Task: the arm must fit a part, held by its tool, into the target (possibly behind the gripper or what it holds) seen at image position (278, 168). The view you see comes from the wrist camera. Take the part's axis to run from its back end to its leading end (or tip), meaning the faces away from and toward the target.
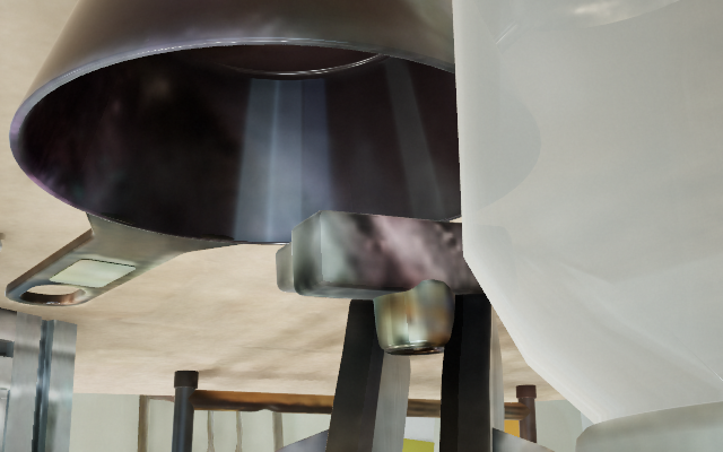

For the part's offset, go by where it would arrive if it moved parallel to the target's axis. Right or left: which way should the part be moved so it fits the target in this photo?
left
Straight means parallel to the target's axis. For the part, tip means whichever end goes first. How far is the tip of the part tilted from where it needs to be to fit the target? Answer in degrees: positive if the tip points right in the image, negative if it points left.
-3°
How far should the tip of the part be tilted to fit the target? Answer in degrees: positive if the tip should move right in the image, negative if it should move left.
+3°
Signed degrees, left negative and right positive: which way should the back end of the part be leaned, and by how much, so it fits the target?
-3°
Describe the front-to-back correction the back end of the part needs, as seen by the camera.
Leaning toward the camera
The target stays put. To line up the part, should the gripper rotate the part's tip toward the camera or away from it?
Rotate the tip 3° away from the camera.
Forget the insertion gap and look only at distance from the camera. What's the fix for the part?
Move it away from the camera.
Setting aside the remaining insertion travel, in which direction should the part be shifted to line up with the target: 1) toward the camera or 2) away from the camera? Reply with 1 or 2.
2
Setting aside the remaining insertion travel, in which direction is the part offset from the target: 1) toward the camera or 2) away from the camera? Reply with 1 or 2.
1
